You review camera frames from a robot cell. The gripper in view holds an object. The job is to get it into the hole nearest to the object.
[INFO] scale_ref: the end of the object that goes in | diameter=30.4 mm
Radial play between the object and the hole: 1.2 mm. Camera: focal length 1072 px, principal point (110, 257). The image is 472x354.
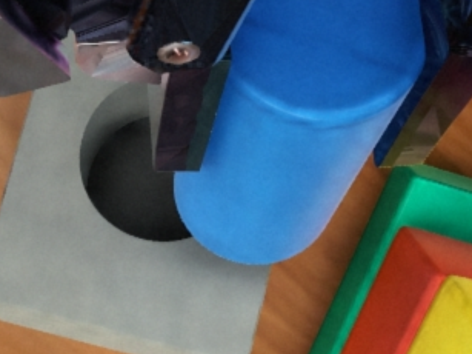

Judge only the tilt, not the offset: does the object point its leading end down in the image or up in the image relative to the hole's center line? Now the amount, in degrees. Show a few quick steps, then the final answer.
Leading end at (253, 188)
50 mm back along its center line: (306, 58)
If it were straight, that would be at (290, 104)
The difference has a component of 47.4 px up in the image
At about 6.88 px/mm, that's 47.4 / 6.88 = 6.9 mm
Its tail end leans asin(6.9 / 50) = 8° that way, so its leading end points down in the image
Answer: Down, 8 degrees

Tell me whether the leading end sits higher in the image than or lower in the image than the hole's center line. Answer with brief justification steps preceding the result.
Leading end at (253, 188), hole at (164, 156)
Gap along the axis ≈ 3.6 mm
Pushed straight in, it lands at (251, 192)
Its miss has a component of 36.9 px down in the image
Scale that way ≈ 5.16 px/mm
Offset = 36.9 / 5.16 = 7.2 mm
Answer: Lower

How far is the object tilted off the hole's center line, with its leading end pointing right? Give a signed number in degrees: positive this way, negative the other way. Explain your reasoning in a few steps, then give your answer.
Leading end at (253, 188)
50 mm back along its center line: (306, 58)
If it were straight, that would be at (290, 104)
The difference has a component of 18.6 px right
At about 7.2 px/mm, that's 18.6 / 7.2 = 2.6 mm
Its tail end leans asin(2.6 / 50) = 3° that way, so its leading end points left
Answer: -3

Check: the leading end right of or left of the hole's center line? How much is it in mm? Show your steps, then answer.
Leading end at (253, 188), hole at (164, 156)
Gap along the axis ≈ 3.6 mm
Pushed straight in, it lands at (251, 192)
Its miss has a component of 86.7 px right
Scale that way ≈ 5.31 px/mm
Offset = 86.7 / 5.31 = 16.3 mm
Answer: Right, 16.3 mm
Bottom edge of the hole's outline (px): (165, 241)
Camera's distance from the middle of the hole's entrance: 20.4 cm
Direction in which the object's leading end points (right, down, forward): [-0.02, 0.30, 0.95]
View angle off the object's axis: 23 degrees
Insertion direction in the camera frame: [0.03, 0.17, 0.99]
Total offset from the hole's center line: 17.8 mm
